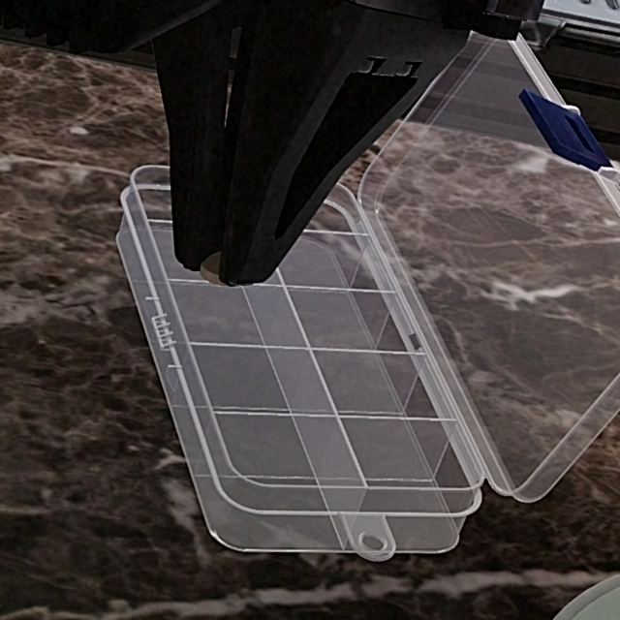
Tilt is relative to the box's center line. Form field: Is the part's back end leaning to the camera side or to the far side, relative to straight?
The back end leans 4° to the far side.
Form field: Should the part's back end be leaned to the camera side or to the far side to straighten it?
The back end should be leaned 4° to the camera side.
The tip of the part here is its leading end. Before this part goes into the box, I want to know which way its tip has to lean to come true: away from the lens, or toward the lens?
Away from the lens
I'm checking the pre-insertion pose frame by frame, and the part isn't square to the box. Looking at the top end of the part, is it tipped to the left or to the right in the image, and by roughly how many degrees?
To the left, about 8°
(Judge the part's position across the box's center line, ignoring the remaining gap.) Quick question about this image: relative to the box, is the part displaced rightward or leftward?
It's displaced leftward.
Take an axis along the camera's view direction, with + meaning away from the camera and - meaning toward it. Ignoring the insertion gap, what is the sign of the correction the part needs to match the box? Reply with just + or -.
-
